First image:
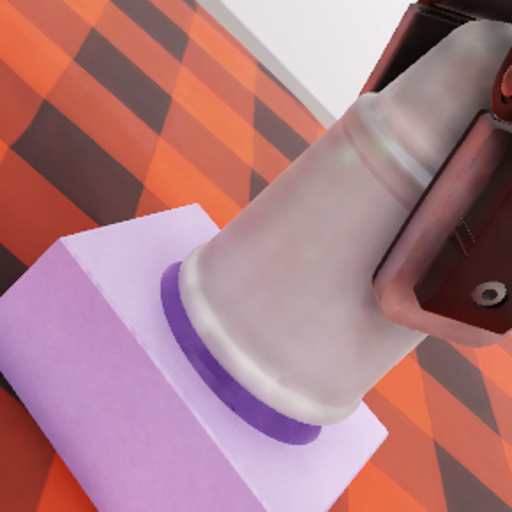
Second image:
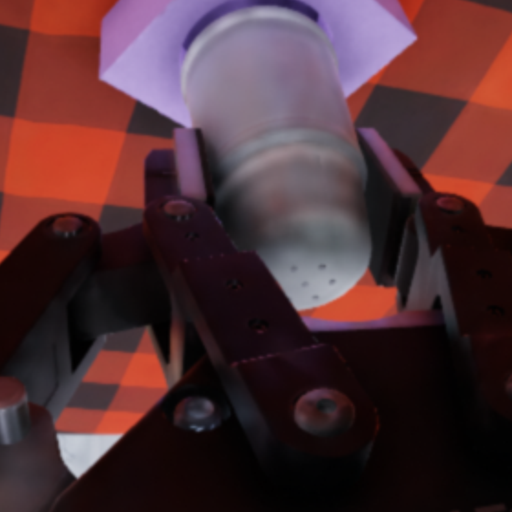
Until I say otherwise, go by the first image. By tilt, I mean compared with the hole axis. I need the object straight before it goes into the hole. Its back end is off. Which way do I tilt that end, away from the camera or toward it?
Away from the camera.
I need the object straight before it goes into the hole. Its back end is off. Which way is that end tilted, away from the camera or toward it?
Toward the camera.
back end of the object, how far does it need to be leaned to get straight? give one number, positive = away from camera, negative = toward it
+4°
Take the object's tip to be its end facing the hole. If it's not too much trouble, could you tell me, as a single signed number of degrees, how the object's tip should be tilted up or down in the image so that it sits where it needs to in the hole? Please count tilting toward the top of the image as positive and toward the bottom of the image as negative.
+4°
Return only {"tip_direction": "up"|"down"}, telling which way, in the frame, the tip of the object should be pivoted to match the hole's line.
{"tip_direction": "up"}
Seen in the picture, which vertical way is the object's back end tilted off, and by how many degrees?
Up, 4°
